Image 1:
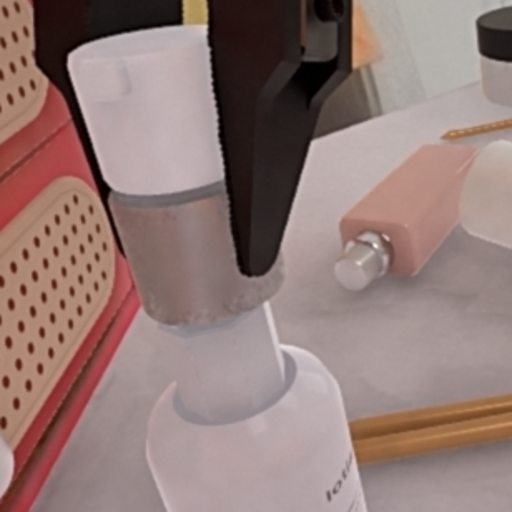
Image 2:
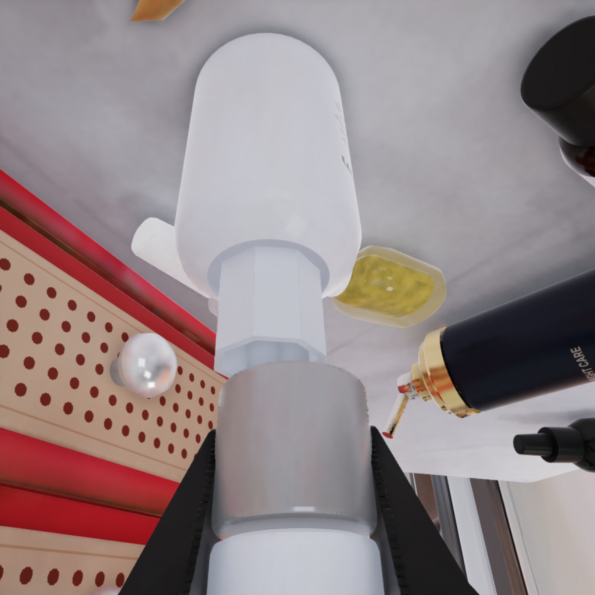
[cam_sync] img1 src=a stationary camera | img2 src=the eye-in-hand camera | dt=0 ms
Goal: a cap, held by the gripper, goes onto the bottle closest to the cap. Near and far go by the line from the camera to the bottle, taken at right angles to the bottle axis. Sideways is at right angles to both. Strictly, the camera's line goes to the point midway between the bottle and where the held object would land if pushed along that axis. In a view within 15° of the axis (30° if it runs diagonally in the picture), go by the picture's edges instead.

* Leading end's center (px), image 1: [218, 290]
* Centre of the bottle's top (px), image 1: [212, 305]
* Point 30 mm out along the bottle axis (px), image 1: [167, 156]
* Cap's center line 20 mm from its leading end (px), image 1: [189, 187]
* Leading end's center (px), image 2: [292, 392]
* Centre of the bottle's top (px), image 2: [269, 363]
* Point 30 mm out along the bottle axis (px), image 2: [269, 559]
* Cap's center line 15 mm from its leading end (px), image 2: [294, 483]
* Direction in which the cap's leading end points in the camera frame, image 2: [-0.02, -0.80, 0.60]
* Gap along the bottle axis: 4.9 mm
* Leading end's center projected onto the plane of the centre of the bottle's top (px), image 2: [292, 366]
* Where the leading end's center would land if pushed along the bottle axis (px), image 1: [224, 312]

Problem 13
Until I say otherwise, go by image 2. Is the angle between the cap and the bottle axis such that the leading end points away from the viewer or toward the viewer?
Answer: Away

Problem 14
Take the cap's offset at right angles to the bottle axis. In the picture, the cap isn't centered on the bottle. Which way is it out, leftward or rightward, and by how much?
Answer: Rightward, 4.0 mm

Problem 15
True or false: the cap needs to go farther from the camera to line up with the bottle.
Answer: False

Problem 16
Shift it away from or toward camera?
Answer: Toward
